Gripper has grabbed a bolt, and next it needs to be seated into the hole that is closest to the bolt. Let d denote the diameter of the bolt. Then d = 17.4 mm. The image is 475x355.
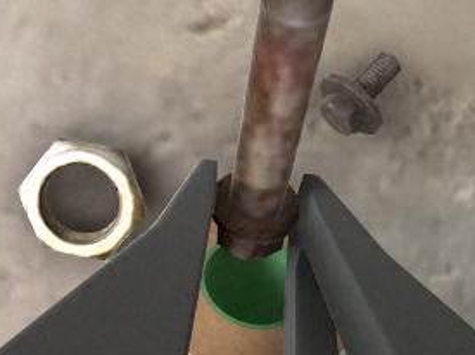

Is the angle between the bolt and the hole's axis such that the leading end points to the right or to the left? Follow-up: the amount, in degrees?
right, 4 degrees
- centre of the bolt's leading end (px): (248, 235)
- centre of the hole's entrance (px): (255, 279)
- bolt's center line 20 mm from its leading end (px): (263, 165)
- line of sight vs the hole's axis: 36 degrees
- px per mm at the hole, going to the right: 4.6
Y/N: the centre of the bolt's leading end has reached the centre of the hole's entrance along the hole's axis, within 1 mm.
no
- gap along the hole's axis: 14.1 mm
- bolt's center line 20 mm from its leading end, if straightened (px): (271, 165)
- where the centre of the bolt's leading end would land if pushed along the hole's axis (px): (236, 274)
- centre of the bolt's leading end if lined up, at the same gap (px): (269, 241)
